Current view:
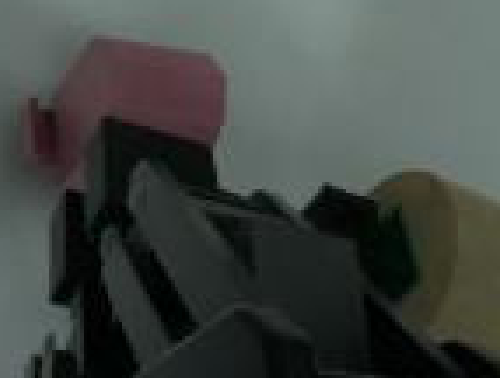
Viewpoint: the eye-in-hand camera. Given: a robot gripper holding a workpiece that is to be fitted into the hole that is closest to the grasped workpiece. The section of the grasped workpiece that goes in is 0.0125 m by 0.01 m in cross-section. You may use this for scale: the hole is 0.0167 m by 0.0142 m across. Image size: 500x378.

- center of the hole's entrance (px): (382,268)
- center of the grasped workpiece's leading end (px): (365,243)
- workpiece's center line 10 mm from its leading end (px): (317,227)
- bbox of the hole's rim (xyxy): [350, 208, 418, 329]
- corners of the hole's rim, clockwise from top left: (397,208), (418,278), (366,329), (350,259)
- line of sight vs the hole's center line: 56 degrees
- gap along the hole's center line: 2.2 mm
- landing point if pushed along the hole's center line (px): (375,247)
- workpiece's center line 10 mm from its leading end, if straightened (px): (319,226)
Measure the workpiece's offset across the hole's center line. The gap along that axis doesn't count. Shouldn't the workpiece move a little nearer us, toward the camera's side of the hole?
Yes
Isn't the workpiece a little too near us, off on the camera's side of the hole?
No
